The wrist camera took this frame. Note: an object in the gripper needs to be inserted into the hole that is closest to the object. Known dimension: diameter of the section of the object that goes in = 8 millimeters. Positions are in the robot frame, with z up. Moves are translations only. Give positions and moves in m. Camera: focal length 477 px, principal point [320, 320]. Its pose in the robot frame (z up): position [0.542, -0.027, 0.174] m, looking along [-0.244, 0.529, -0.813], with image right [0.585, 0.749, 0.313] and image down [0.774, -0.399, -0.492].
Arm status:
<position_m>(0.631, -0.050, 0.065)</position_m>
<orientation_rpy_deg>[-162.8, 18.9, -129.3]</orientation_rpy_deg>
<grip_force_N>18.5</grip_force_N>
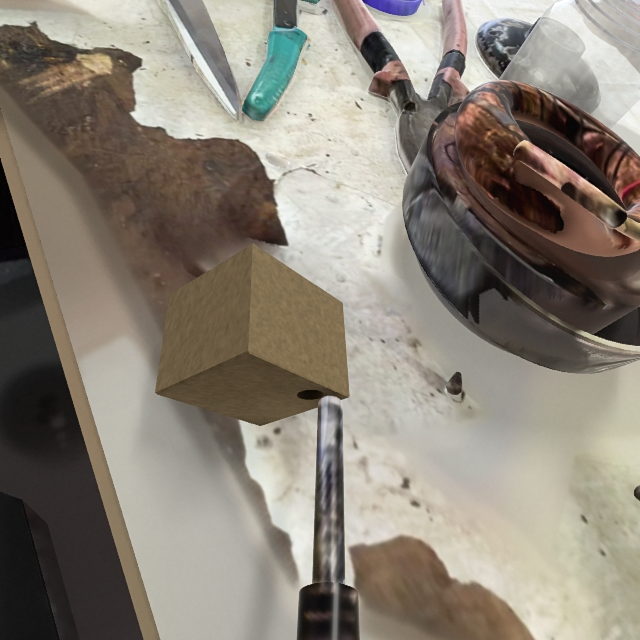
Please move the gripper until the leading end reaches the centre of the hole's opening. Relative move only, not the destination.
(-0.006, -0.004, -0.001)
